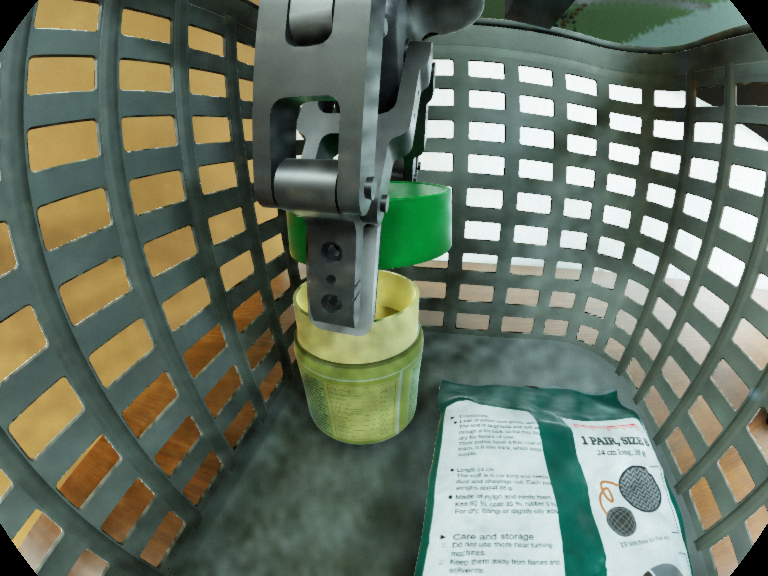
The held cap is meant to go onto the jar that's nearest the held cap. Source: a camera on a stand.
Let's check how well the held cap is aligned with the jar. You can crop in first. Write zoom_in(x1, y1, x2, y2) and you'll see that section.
zoom_in(250, 130, 560, 440)
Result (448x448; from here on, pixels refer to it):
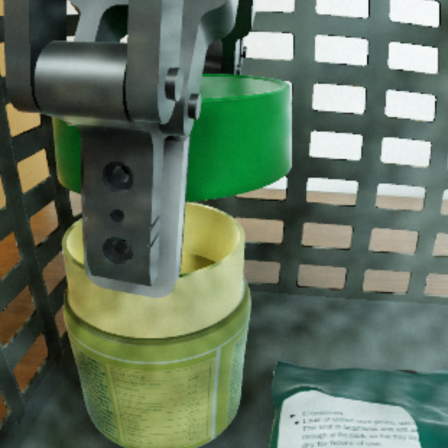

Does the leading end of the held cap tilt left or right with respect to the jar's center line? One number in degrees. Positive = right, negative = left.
1.6

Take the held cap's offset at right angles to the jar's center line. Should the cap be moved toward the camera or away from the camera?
away from the camera

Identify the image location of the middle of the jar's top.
[152, 233]

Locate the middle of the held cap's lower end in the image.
[174, 161]

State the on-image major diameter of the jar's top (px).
185

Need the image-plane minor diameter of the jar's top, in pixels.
80

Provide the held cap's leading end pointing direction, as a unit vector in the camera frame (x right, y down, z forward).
[0.04, 0.91, 0.42]

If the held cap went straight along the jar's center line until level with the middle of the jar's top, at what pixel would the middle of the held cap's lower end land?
[176, 244]
